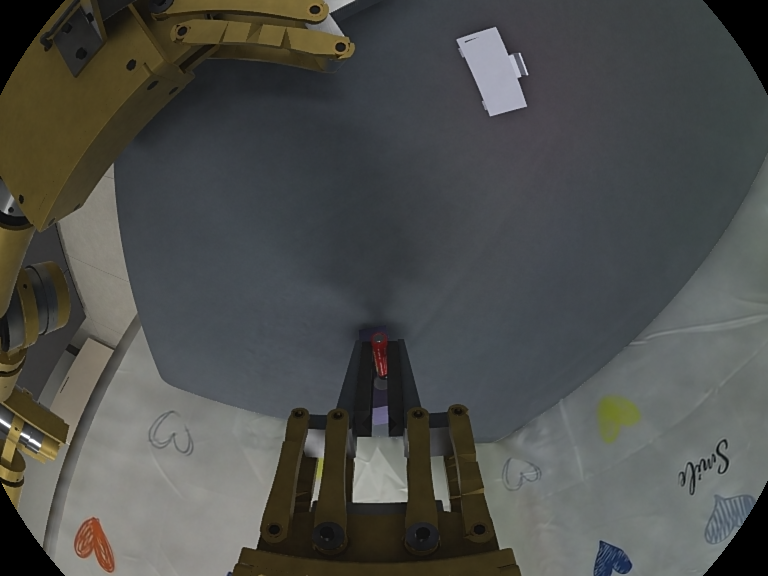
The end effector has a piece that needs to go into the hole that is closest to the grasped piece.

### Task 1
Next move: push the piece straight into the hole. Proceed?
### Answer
No. Move the piece 2.4 mm left and 5.0 mm to the near side. Then guide it straight in.
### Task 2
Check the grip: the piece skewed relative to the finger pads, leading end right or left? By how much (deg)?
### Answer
right, 3°
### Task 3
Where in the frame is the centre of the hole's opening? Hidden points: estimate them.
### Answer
(382, 382)
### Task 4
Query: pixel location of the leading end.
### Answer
(384, 375)
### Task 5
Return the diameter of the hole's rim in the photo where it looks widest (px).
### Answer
15 px
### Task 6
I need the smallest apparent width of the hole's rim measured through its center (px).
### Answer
13 px
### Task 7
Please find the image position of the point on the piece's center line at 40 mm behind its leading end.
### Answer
(379, 342)
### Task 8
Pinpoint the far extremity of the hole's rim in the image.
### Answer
(381, 375)
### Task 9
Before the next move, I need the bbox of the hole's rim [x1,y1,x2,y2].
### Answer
[374, 375, 390, 388]
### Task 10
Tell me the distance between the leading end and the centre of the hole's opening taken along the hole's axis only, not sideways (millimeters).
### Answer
1.2 mm
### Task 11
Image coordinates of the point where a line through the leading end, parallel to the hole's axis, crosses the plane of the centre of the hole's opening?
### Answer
(384, 376)
